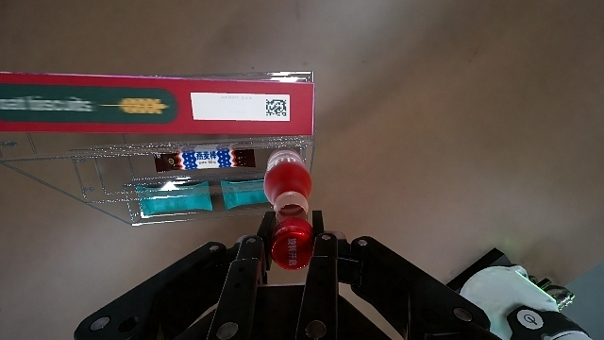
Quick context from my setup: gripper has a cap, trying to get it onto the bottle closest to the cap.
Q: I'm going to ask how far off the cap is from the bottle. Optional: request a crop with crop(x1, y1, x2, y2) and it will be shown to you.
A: crop(250, 160, 350, 260)
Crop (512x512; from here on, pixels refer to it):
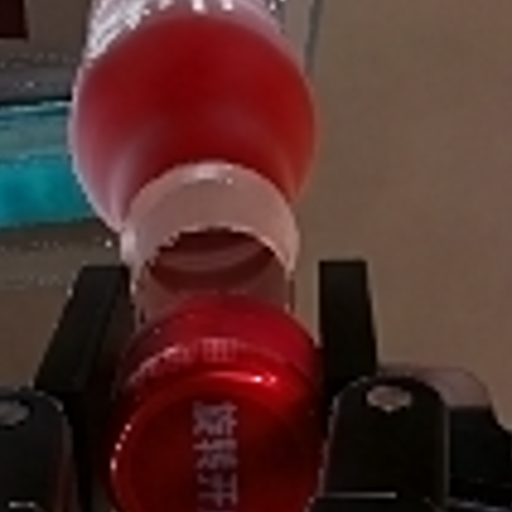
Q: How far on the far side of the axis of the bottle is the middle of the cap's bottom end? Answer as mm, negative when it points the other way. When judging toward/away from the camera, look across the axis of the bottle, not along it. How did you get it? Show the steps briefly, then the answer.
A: Leading end at [222, 388], bottle at [216, 297]
Gap along the axis ≈ 17.8 mm
Pushed straight on, it lands at [215, 323]
Its miss has a component of 25.4 px away from the camera
Scale that way ≈ 6.18 px/mm
Offset = 25.4 / 6.18 = 4.1 mm
So: 4.1
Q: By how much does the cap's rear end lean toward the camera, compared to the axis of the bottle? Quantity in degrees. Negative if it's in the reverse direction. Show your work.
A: Leading end at [222, 388]
10 mm back along its center line: [219, 428]
If it were straight, that would be at [227, 431]
The difference has a component of 3.8 px toward the camera
At about 7.11 px/mm, that's 3.8 / 7.11 = 0.5 mm
Its rear end leans asin(0.5 / 10) = 3° that way, so its leading end points away from the camera
So: 3
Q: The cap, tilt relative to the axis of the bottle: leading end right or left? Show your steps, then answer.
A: Leading end at [222, 388]
10 mm back along its center line: [219, 428]
If it were straight, that would be at [227, 431]
The difference has a component of 7.5 px left
At about 8.11 px/mm, that's 7.5 / 8.11 = 0.9 mm
Its rear end leans asin(0.9 / 10) = 5° that way, so its leading end points right
So: Right
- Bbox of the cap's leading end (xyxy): [117, 289, 328, 483]
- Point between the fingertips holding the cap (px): [228, 331]
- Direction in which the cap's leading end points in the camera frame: [0.00, -0.21, 0.98]
